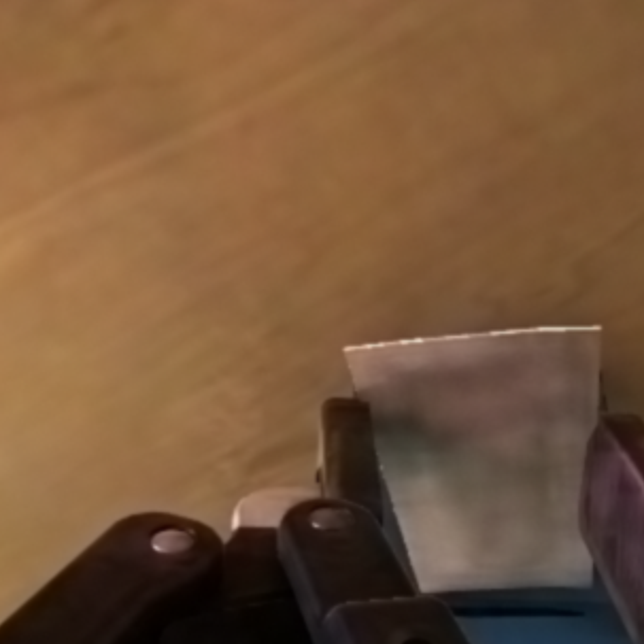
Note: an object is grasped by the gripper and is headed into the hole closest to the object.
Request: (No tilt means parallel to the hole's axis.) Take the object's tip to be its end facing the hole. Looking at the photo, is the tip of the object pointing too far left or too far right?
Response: It's pointing too far right.
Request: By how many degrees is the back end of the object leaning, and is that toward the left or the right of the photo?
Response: 4.6°, toward the left.
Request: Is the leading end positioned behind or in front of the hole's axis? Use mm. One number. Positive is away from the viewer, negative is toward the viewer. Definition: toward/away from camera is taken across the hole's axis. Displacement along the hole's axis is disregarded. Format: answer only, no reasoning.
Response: +3
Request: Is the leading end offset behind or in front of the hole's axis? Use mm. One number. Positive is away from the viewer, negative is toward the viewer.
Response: +3
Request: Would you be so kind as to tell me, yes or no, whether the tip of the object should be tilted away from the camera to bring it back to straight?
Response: No
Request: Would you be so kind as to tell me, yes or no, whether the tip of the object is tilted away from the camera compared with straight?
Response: Yes
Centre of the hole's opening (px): (495, 612)
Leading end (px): (504, 588)
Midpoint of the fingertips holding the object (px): (472, 454)
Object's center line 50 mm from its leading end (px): (489, 482)
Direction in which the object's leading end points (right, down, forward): [0.23, 0.57, 0.79]
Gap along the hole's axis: 4 mm
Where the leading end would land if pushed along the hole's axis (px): (503, 600)
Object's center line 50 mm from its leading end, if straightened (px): (516, 428)
